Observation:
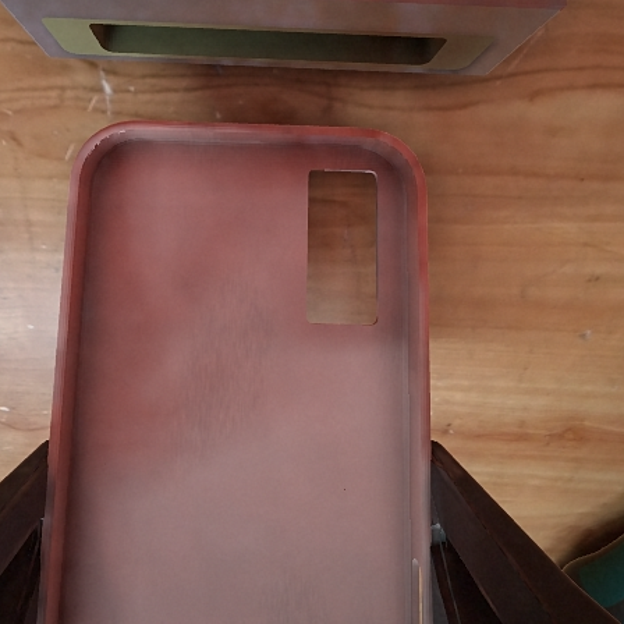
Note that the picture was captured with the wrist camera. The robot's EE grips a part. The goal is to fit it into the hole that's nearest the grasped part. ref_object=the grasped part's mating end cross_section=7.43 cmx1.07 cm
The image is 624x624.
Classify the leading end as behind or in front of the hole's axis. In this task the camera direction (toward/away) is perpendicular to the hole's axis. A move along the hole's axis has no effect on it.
behind
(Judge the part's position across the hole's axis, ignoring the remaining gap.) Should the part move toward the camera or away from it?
toward
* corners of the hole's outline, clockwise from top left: (86, 23), (449, 38), (426, 65), (104, 52)
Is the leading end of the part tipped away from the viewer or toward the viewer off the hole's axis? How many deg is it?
toward, 1 deg
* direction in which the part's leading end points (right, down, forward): [0.03, -0.99, 0.11]
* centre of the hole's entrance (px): (267, 45)
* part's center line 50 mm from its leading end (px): (243, 361)
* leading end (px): (250, 129)
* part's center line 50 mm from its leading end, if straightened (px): (241, 362)
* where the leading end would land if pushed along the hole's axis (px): (253, 53)
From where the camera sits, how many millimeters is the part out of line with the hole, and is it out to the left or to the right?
2.9 mm, to the left
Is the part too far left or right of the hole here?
left
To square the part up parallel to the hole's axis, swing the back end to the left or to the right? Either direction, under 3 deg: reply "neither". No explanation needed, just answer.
neither
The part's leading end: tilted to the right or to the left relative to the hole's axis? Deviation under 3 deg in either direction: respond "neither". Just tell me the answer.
neither
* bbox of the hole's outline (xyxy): [86, 23, 449, 65]
